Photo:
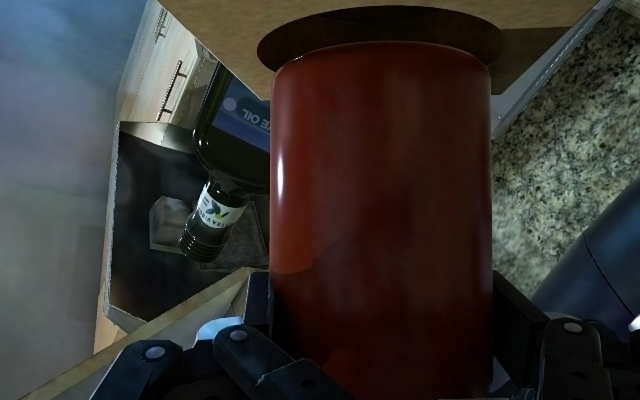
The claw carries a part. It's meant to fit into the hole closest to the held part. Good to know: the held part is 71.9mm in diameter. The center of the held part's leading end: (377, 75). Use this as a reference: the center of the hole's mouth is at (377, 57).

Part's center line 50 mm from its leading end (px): (377, 223)
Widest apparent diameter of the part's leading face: 209 px
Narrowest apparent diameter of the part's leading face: 62 px
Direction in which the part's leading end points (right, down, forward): [0.00, -1.00, 0.03]
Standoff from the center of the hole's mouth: 0.7 mm
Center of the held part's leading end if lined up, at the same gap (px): (377, 59)
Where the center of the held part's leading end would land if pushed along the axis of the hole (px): (377, 73)
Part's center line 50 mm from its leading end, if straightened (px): (377, 223)
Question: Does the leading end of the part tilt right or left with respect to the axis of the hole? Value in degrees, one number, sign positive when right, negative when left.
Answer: 0
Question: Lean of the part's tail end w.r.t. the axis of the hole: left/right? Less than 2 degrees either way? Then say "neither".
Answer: neither
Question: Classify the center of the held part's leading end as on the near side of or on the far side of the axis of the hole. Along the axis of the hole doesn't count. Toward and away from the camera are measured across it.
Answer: Far side
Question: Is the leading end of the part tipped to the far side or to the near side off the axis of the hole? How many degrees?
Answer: Far side, 1 degree
